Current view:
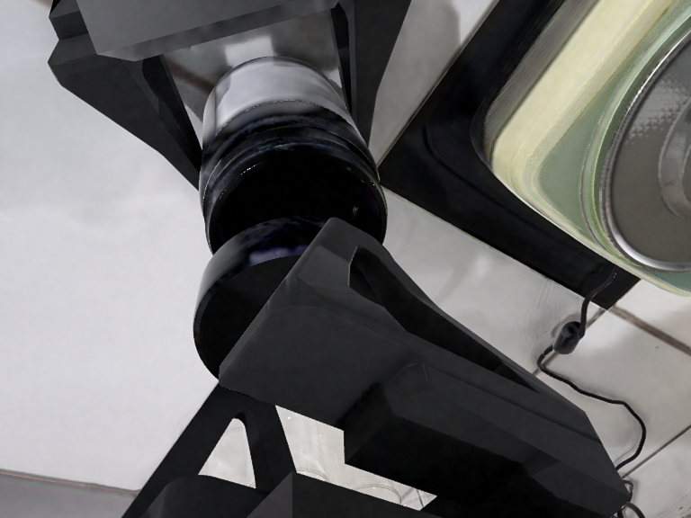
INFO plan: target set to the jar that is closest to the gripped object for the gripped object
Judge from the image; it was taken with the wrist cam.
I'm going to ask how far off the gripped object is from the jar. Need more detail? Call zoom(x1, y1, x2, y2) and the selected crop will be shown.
zoom(100, 50, 450, 400)
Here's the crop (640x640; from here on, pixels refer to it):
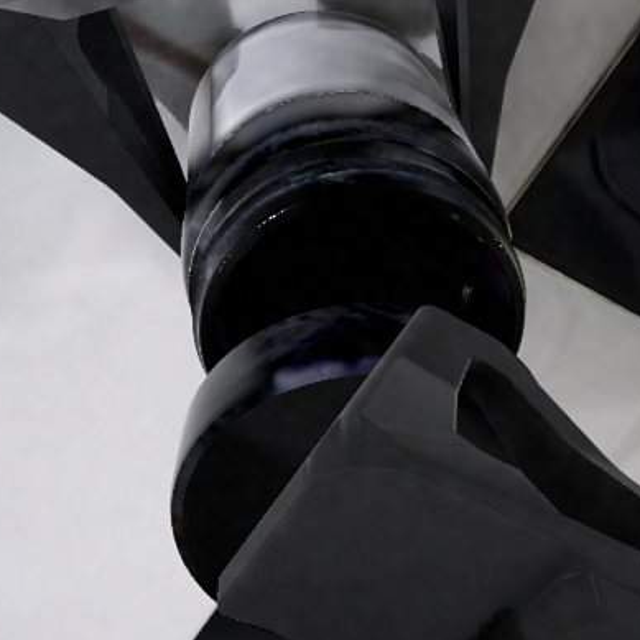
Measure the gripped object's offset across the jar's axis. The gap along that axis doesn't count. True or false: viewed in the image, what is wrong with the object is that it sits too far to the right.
False
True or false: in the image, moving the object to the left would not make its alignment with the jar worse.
False
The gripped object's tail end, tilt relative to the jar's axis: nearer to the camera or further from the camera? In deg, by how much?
nearer, 1 degree
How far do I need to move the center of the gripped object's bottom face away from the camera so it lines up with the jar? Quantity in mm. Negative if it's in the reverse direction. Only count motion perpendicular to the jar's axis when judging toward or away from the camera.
-17.1
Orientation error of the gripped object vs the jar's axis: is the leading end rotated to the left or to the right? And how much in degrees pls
right, 6 degrees
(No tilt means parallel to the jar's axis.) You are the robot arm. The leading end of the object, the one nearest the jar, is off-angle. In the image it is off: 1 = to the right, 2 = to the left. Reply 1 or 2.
1
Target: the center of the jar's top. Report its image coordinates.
(367, 336)
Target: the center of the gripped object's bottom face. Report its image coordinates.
(370, 458)
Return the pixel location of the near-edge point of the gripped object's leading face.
(335, 302)
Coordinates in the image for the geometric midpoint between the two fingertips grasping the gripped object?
(354, 473)
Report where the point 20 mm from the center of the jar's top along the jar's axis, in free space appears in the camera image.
(383, 404)
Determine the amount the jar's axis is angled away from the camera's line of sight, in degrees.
34 degrees
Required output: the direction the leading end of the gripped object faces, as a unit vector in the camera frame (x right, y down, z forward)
[-0.09, -0.58, 0.81]
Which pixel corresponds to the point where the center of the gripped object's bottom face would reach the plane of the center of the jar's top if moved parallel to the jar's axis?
(361, 416)
